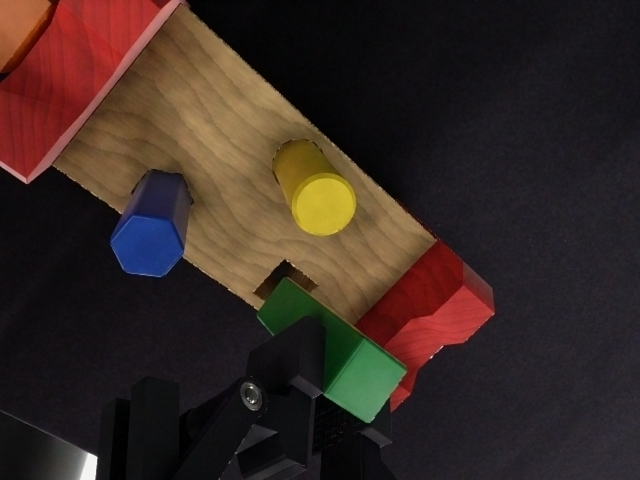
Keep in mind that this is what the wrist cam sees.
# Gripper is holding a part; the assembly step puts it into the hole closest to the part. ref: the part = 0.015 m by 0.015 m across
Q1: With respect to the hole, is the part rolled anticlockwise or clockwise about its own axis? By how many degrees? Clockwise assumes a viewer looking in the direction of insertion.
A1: 0°
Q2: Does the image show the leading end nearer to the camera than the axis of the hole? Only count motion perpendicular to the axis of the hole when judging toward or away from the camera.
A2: yes
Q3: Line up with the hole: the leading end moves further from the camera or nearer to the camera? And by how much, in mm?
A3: 2 mm further
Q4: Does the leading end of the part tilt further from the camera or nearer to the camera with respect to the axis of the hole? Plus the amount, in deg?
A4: 8° further
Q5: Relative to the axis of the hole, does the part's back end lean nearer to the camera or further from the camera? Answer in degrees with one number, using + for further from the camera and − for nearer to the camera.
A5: -8
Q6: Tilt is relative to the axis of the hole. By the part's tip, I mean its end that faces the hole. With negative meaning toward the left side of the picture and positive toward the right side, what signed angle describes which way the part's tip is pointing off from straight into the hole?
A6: -14°
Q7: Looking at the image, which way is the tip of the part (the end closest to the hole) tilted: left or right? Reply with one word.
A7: left
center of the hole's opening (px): [286, 288]
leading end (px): [287, 307]
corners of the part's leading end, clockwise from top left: [284, 274], [319, 300], [290, 339], [253, 314]
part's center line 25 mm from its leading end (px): [317, 335]
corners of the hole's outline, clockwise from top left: [284, 259], [318, 285], [287, 317], [253, 292]
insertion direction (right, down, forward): [-0.18, -0.37, 0.91]
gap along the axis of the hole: 16 mm
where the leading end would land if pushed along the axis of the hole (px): [281, 284]
